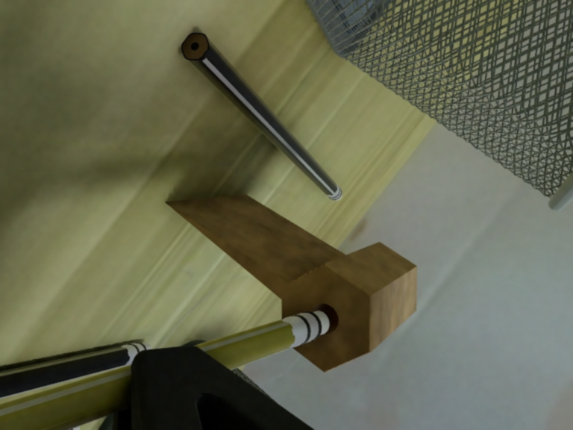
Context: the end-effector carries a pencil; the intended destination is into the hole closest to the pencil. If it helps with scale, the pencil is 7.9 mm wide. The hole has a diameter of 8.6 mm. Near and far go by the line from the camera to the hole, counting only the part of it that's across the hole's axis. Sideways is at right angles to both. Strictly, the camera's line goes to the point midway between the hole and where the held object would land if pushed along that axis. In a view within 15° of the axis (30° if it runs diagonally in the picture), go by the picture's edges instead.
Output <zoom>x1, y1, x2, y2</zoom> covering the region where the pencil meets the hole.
<zoom>250, 270, 370, 390</zoom>
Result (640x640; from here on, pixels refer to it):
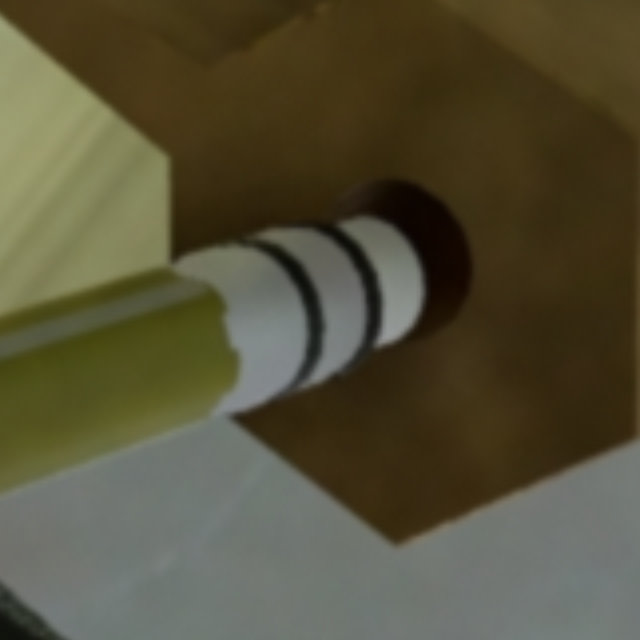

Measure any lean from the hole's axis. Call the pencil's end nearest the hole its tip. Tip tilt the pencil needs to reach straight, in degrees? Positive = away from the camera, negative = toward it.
+9°

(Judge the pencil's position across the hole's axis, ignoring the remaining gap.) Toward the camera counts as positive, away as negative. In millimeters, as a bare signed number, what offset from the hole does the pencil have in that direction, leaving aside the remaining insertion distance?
-1

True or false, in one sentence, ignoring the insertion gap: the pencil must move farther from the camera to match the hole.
False, it must not move farther from the camera.

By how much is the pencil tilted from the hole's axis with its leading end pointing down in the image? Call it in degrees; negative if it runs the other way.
8

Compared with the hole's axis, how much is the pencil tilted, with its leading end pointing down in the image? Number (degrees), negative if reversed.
8

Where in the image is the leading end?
(377, 277)

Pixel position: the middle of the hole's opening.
(395, 260)

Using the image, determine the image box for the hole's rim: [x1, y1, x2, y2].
[320, 179, 472, 341]

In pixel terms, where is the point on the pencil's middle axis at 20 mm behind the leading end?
(139, 357)

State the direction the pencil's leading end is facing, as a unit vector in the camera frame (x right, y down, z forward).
[0.61, -0.05, 0.79]

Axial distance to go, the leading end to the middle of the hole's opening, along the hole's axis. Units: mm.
1 mm

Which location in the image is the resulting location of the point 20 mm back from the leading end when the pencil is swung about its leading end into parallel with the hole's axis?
(212, 380)

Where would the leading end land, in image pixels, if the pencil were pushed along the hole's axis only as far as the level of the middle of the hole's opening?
(382, 274)
